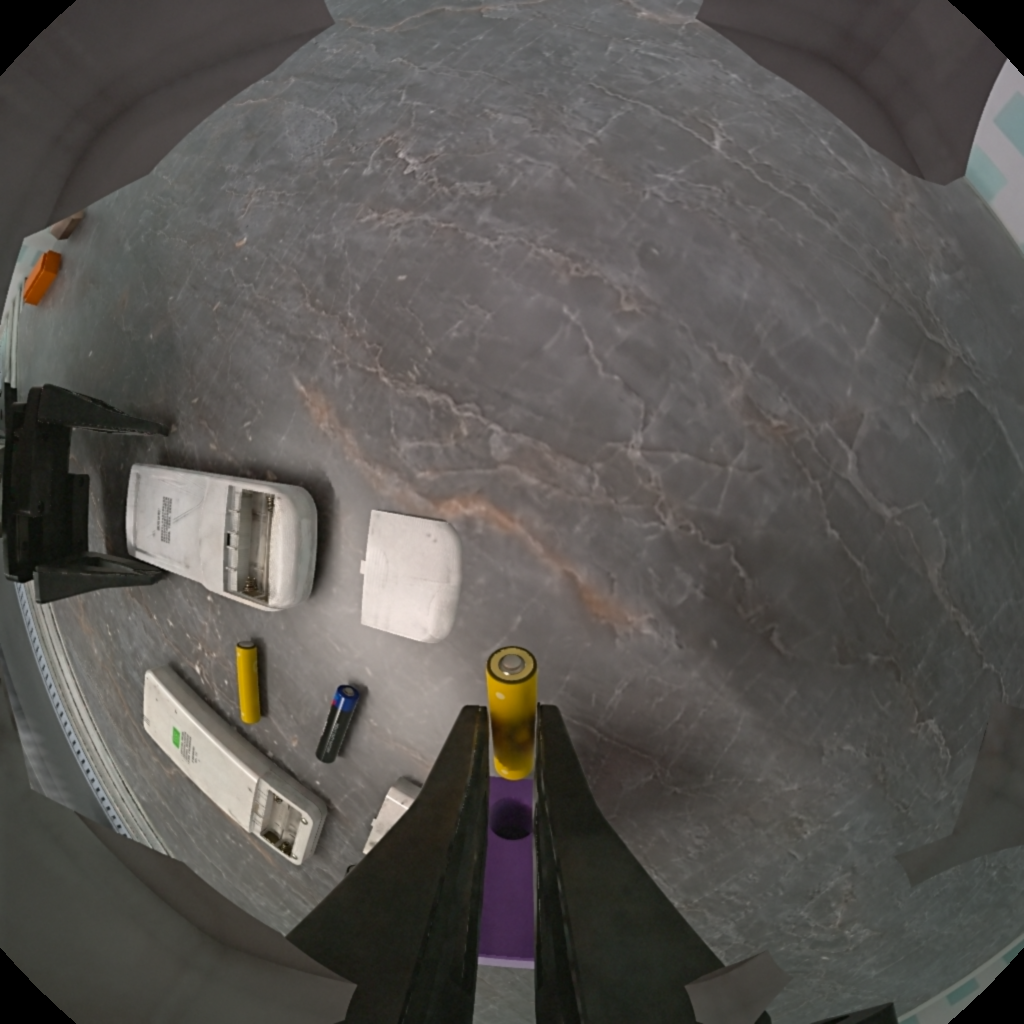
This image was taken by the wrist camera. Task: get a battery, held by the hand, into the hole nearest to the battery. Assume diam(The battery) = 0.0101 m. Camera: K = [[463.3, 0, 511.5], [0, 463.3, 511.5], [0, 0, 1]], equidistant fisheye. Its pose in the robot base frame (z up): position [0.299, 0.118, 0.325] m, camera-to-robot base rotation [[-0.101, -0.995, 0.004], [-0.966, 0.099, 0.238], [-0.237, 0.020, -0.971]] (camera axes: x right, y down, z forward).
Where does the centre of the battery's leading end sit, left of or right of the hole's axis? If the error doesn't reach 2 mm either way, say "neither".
neither
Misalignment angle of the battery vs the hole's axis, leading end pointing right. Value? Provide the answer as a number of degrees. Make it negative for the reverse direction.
1
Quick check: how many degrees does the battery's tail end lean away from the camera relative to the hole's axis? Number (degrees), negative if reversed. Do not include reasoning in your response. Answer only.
-1
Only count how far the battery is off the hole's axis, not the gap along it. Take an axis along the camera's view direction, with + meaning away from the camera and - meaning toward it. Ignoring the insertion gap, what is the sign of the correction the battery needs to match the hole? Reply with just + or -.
-
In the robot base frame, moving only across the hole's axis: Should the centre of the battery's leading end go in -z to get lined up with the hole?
No
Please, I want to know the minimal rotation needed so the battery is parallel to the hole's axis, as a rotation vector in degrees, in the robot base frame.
[1, 1, -1]
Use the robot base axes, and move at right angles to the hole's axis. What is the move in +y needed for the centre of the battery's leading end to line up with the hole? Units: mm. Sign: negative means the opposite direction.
-0.6
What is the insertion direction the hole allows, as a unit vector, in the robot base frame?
[-0.86, 0.21, -0.46]
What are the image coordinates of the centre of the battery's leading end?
(514, 765)
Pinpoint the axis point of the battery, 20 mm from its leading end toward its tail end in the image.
(513, 725)
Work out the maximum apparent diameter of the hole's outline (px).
51
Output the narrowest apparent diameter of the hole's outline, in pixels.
43
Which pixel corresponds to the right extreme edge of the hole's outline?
(538, 818)
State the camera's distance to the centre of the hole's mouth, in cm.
14.7 cm
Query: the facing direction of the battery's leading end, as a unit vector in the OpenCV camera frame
[0.01, 0.86, 0.51]
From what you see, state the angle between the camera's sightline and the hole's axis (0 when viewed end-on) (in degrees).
22
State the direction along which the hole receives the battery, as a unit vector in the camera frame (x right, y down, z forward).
[-0.01, 0.87, 0.50]
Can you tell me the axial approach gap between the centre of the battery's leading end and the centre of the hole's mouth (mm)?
24.9
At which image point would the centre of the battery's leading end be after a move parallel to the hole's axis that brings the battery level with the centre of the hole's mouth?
(513, 802)
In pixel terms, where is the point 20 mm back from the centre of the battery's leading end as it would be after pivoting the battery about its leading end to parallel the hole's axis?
(515, 724)
